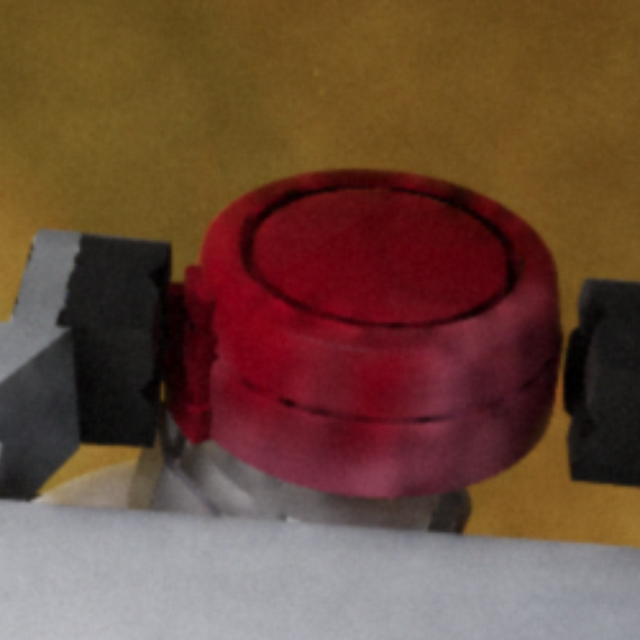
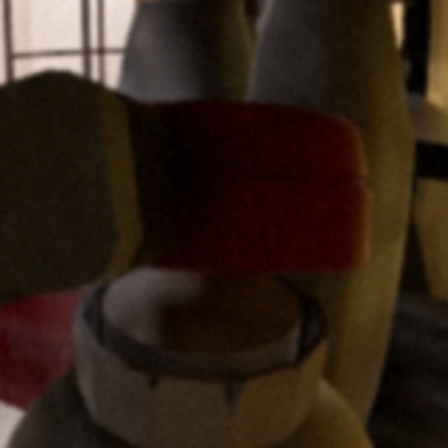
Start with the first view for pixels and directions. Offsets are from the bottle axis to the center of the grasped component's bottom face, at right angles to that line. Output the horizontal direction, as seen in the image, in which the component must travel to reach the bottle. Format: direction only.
left
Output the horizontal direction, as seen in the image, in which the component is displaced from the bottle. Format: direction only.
right
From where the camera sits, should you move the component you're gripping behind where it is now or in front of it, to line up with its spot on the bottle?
In front
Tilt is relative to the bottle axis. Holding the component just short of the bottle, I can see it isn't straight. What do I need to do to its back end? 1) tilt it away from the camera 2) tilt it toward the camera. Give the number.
1
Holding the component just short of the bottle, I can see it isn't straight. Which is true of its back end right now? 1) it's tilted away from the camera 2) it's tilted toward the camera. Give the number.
2
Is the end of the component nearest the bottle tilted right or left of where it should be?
right
